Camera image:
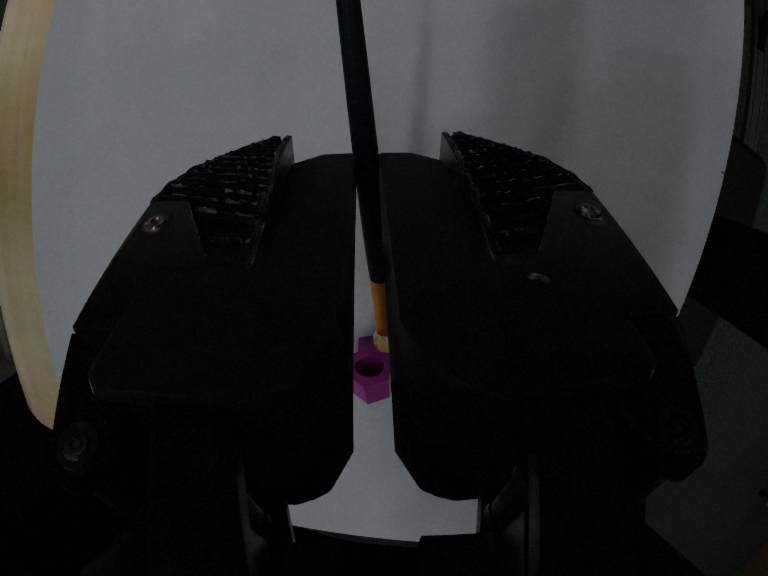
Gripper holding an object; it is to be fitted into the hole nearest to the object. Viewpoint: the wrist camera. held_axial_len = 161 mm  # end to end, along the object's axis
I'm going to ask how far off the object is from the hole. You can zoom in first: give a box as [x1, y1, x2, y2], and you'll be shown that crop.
[310, 270, 450, 410]
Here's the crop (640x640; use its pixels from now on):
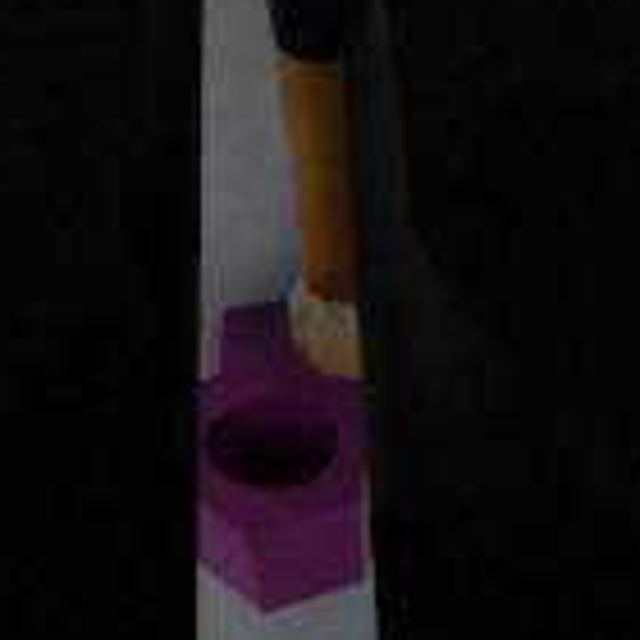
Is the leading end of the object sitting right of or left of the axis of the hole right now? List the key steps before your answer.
Leading end at (355, 357), hole at (271, 441)
Gap along the axis ≈ 11.3 mm
Pushed straight in, it lands at (361, 416)
Its miss has a component of 92.0 px right
Scale that way ≈ 9.44 px/mm
Offset = 92.0 / 9.44 = 9.7 mm
So: right
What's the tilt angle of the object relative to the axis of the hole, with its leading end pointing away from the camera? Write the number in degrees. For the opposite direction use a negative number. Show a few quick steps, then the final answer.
If it were straight, the object would be seen about 34° from end-on
It's seen about 30° from end-on
Its rear end leans 34 - 30 = 4° closer to the camera, so its leading end points farther from the camera
So: 4
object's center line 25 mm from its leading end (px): (338, 219)
